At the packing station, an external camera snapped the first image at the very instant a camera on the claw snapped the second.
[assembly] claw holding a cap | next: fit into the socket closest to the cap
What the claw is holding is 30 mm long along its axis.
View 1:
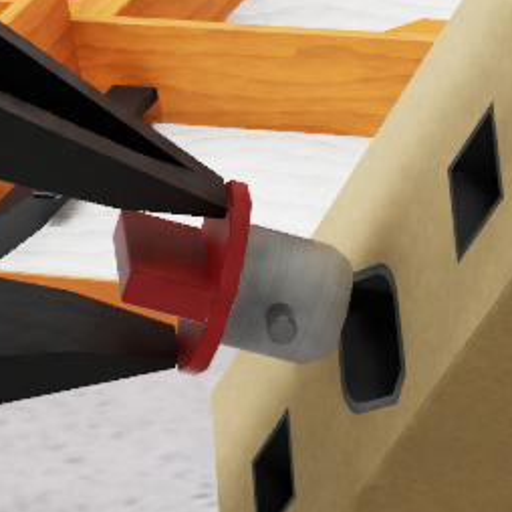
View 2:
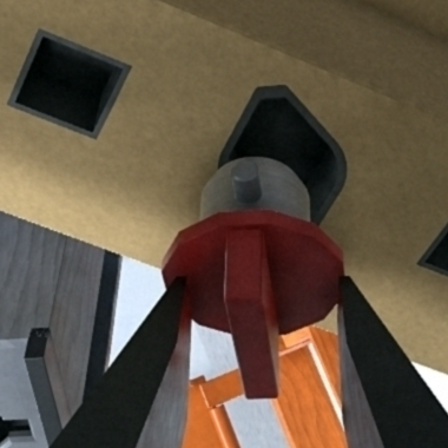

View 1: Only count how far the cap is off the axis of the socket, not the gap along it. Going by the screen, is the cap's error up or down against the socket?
The error is up on the screen.

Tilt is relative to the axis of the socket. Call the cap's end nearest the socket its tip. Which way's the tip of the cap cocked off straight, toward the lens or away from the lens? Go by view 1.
Toward

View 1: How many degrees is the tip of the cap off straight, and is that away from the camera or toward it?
8°, toward the camera

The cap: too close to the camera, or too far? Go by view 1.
Too close

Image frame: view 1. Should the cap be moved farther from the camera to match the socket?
Yes

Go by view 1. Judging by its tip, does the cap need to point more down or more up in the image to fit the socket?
up

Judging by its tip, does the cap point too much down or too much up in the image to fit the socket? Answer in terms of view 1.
down

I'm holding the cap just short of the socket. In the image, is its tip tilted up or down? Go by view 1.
Down
